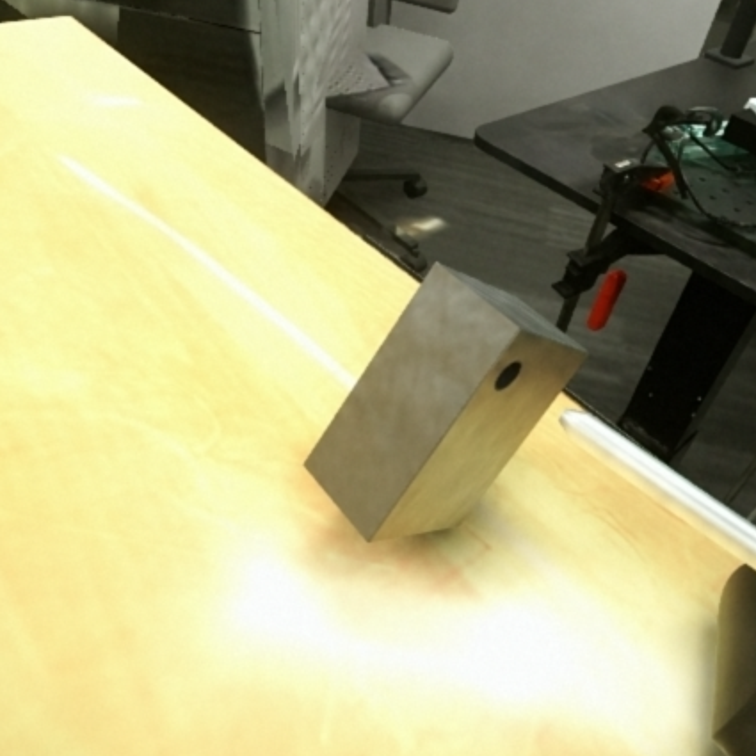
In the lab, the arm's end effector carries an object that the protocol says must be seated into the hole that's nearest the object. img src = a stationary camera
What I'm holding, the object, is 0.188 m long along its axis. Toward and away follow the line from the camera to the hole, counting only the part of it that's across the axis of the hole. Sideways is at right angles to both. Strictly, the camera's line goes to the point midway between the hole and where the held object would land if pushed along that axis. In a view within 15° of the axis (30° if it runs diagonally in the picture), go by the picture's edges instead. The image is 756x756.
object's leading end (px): (562, 414)
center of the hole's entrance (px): (508, 375)
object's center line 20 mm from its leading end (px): (651, 477)
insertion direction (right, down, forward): [-0.64, -0.58, 0.51]
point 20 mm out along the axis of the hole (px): (580, 436)
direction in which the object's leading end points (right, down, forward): [-0.75, -0.55, 0.36]
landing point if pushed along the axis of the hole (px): (507, 367)
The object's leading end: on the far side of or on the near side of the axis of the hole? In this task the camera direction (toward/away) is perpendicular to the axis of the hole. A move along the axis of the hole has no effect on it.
near side
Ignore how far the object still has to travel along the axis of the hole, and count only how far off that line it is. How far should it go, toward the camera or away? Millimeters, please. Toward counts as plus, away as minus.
-3 mm
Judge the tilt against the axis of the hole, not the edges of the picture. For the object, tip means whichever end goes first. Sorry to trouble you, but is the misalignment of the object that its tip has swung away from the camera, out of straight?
No
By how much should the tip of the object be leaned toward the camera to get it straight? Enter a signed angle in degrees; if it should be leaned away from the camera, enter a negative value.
-9.6°
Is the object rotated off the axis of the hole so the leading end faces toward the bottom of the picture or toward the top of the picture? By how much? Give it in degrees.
5.0° down
